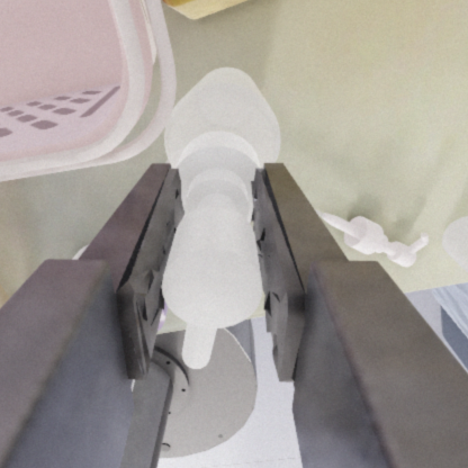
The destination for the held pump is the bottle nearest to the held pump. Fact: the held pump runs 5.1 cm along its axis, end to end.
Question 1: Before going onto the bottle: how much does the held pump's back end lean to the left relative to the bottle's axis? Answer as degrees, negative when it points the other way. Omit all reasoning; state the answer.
-1

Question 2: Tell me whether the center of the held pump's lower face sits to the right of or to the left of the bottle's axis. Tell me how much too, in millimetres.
Right, 0.1 mm
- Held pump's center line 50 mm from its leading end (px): (209, 296)
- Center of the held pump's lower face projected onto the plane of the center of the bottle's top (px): (220, 153)
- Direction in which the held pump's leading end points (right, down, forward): [0.05, -0.38, 0.92]

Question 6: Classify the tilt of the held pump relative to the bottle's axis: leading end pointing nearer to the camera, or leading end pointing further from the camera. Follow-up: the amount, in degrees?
Nearer, 2°

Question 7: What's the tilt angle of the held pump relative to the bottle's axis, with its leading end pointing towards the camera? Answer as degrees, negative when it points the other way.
+2
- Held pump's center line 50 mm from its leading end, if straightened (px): (206, 287)
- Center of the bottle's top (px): (220, 152)
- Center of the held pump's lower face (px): (219, 170)
